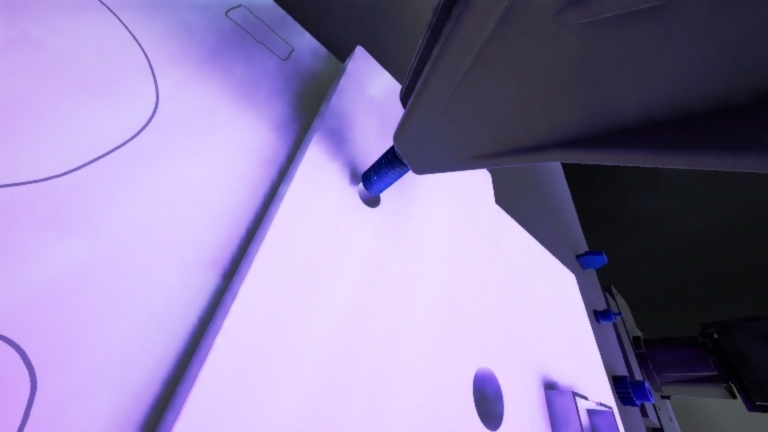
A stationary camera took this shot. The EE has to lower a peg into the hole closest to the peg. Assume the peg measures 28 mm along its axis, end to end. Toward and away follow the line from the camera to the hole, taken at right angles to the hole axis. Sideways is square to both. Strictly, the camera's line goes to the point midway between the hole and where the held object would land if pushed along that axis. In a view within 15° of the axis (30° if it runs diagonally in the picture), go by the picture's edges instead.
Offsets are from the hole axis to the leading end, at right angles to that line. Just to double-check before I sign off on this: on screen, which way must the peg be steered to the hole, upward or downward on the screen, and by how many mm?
Downward, 2 mm
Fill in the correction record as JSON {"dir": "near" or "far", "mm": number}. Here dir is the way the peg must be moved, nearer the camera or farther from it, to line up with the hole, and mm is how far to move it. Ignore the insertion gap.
{"dir": "far", "mm": 2}
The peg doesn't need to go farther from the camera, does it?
Yes, it does.
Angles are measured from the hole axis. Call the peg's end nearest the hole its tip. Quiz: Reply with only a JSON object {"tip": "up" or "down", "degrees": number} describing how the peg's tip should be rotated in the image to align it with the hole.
{"tip": "up", "degrees": 3}
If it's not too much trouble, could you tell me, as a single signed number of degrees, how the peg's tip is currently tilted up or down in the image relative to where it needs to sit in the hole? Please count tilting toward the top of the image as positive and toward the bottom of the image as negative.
-3°
